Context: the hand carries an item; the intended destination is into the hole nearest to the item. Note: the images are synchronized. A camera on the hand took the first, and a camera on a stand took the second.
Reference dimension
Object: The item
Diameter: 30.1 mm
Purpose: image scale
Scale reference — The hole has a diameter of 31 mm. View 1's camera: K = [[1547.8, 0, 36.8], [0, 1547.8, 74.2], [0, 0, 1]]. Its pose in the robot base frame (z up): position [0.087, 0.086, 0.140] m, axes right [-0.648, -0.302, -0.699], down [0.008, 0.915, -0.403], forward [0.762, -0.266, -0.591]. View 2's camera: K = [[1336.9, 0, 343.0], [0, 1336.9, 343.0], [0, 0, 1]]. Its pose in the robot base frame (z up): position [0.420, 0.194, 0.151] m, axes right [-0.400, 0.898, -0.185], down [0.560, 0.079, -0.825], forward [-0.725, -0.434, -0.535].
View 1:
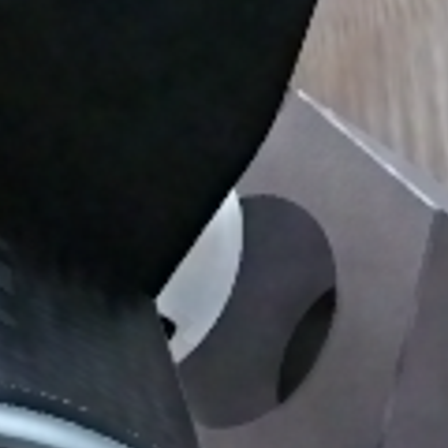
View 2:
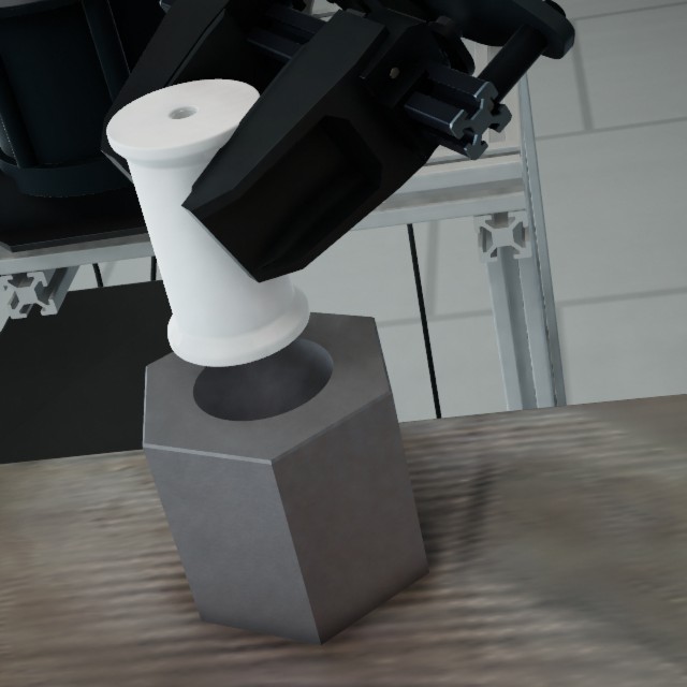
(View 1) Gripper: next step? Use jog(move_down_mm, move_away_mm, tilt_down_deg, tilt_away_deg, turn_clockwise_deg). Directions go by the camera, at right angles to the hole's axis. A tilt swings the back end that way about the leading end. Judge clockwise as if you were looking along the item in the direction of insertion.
jog(0.1, -2.3, -1, 0, 0)
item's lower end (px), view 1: (147, 263)
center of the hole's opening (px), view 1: (235, 308)
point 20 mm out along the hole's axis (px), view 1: (131, 256)
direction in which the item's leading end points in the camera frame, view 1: [0.71, 0.39, 0.59]
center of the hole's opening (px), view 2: (262, 377)
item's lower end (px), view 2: (239, 325)
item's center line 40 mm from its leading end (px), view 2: (194, 154)
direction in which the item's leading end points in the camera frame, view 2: [0.18, 0.82, 0.55]
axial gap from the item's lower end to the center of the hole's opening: 15 mm
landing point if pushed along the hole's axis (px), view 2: (255, 383)
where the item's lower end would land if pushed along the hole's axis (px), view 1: (224, 301)
